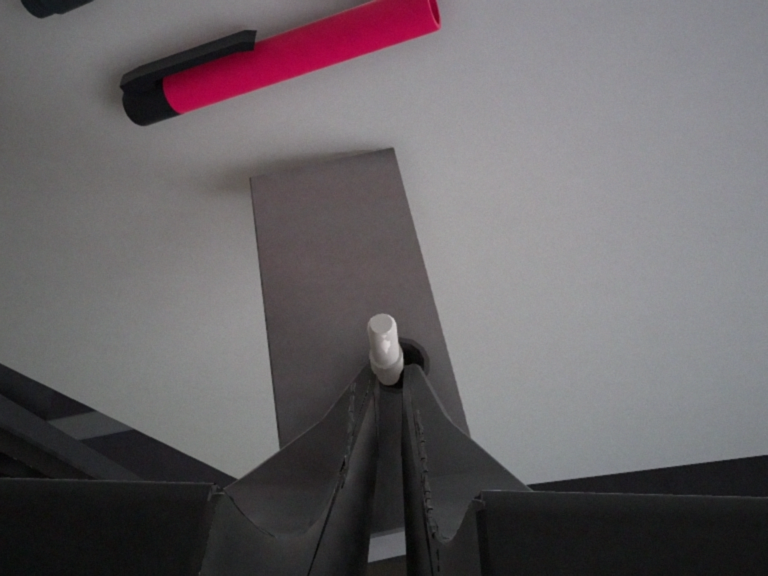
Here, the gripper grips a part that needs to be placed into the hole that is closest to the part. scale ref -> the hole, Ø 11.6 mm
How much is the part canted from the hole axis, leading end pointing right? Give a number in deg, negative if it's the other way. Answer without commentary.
-2
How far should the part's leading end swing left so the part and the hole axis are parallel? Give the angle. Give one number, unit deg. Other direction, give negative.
-2
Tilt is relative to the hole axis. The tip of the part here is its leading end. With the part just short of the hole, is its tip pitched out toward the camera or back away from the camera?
Back away from the camera
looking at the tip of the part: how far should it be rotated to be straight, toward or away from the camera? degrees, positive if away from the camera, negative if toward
-2°
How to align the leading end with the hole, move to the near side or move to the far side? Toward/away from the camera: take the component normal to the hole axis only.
far side
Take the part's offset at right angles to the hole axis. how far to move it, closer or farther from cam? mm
farther, 8.4 mm
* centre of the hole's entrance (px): (398, 364)
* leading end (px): (388, 375)
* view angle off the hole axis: 27 degrees
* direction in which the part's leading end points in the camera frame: [0.07, 0.52, 0.85]
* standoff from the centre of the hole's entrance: 13.0 mm
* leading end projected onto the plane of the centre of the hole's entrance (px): (394, 401)
